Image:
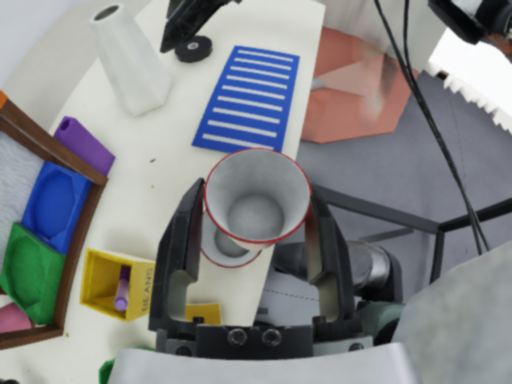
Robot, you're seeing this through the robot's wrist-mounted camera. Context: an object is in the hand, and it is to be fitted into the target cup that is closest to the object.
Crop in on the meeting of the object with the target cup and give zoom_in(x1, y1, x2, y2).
zoom_in(170, 120, 370, 320)
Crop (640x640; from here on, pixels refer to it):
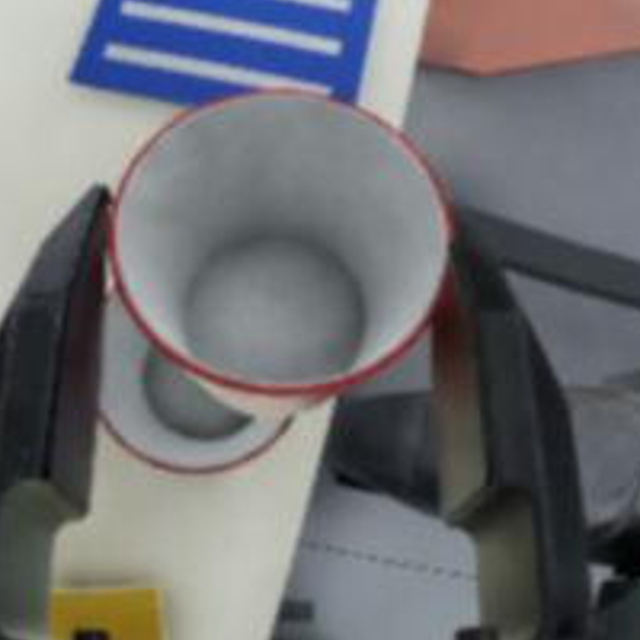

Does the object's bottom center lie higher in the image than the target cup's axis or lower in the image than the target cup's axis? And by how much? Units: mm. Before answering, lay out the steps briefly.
Bottom at (272, 338), target cup at (195, 360)
Gap along the axis ≈ 18.5 mm
Pushed straight in, it lands at (270, 351)
Its miss has a component of 9.2 px up in the image
Scale that way ≈ 4.17 px/mm
Offset = 9.2 / 4.17 = 2.2 mm
Final answer: 2.2 mm higher

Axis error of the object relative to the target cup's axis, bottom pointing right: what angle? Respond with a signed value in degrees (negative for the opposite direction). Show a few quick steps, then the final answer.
Bottom at (272, 338)
50 mm back along its center line: (282, 225)
If it were straight, that would be at (280, 283)
The difference has a component of 2.4 px right
At about 6.63 px/mm, that's 2.4 / 6.63 = 0.4 mm
Its rear end leans asin(0.4 / 50) = 0° that way
Final answer: 0

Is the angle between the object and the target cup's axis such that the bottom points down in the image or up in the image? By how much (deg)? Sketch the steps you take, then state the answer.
Bottom at (272, 338)
50 mm back along its center line: (282, 225)
If it were straight, that would be at (280, 283)
The difference has a component of 60.2 px up in the image
At about 6.38 px/mm, that's 60.2 / 6.38 = 9.4 mm
Its rear end leans asin(9.4 / 50) = 11° that way, so its bottom points down in the image
Final answer: 11° down

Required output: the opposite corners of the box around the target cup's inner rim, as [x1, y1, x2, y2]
[91, 257, 301, 466]

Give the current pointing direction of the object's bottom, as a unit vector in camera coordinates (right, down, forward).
[-0.03, 0.48, 0.88]
